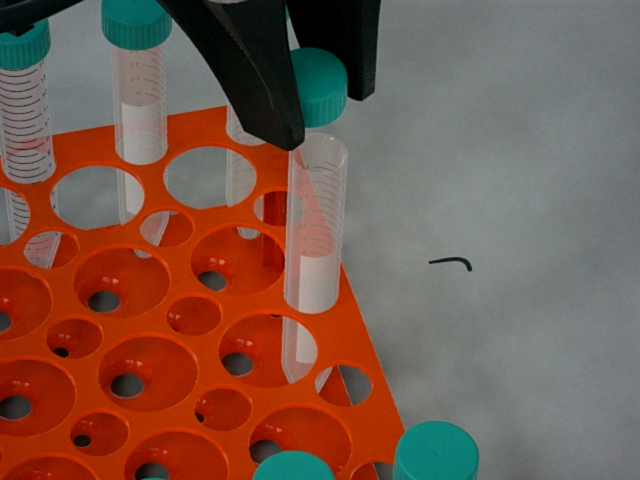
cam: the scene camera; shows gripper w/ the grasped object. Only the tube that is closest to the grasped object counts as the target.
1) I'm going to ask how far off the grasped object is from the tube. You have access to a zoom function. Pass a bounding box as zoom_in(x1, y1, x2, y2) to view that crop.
zoom_in(220, 30, 390, 200)
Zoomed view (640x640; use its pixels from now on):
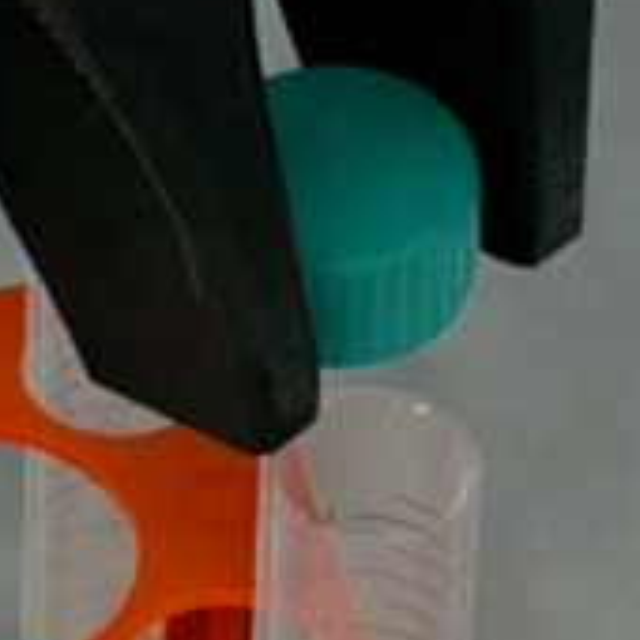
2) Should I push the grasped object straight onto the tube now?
No. Move the grasped object 3.7 mm right. Then slide it straight on.
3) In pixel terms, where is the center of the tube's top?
(371, 466)
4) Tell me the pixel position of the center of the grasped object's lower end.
(330, 265)
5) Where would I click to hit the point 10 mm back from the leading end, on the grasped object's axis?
(334, 168)
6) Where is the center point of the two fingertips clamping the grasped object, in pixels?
(351, 317)
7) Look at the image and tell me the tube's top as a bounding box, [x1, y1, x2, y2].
[259, 387, 482, 546]
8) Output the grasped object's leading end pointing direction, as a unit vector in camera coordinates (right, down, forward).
[-0.03, 0.66, 0.76]
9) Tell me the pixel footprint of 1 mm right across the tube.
13.3
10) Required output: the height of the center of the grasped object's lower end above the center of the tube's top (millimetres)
21.0
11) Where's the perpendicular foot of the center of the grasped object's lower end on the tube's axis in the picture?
(380, 265)
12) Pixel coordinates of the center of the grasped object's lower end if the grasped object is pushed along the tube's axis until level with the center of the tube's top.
(322, 466)
